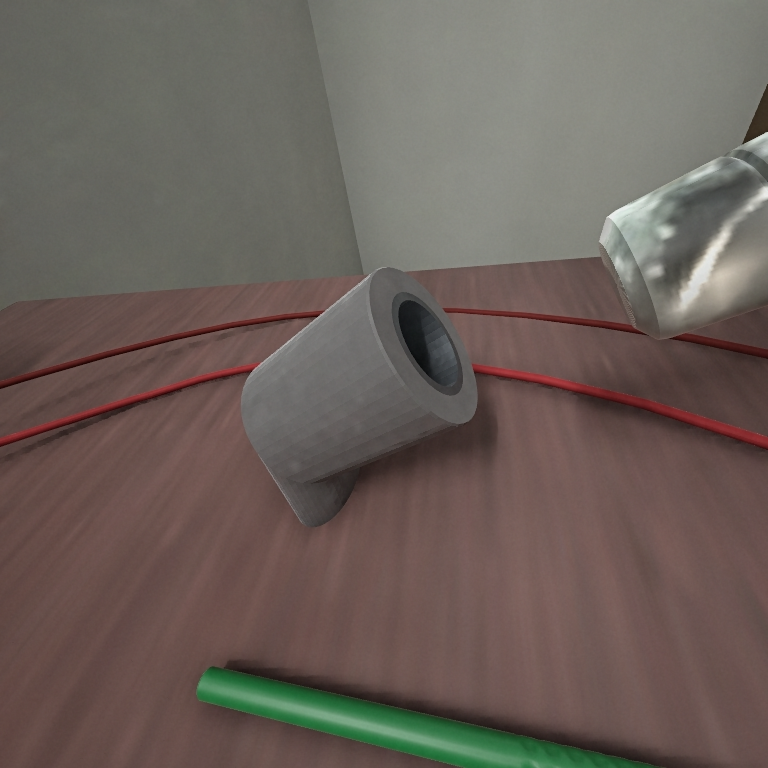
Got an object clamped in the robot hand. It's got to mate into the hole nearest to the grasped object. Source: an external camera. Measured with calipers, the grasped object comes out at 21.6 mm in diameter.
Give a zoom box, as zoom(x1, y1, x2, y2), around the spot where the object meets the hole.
zoom(298, 100, 768, 570)
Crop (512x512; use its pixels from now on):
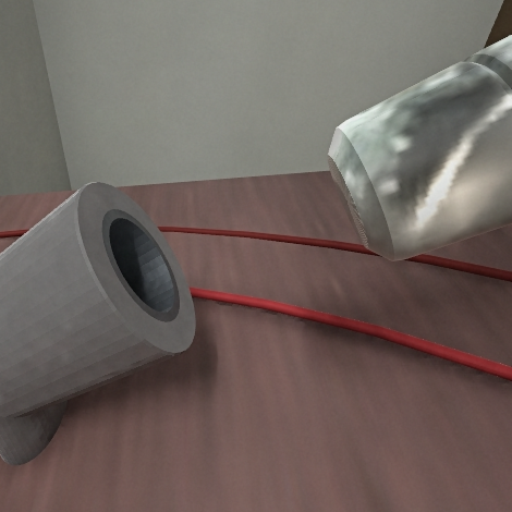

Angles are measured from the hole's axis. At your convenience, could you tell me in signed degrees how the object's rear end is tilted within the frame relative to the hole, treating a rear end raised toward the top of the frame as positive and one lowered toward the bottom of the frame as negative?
-5.4°

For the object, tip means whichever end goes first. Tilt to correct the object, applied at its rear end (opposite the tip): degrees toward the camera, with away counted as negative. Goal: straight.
2.6°

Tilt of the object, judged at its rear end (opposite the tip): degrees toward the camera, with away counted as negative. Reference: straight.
-2.6°

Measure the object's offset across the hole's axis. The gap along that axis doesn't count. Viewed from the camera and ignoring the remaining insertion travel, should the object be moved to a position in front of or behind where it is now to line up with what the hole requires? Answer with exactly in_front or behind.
behind

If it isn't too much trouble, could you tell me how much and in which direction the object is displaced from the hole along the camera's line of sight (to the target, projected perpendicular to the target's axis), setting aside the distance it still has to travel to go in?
7 mm toward the camera
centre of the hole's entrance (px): (144, 264)
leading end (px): (346, 201)
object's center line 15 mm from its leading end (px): (477, 146)
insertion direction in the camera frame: [-0.73, 0.41, 0.55]
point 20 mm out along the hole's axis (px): (229, 213)
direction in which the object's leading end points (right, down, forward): [-0.79, 0.33, 0.51]
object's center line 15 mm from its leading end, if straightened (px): (474, 136)
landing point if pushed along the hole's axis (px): (150, 302)
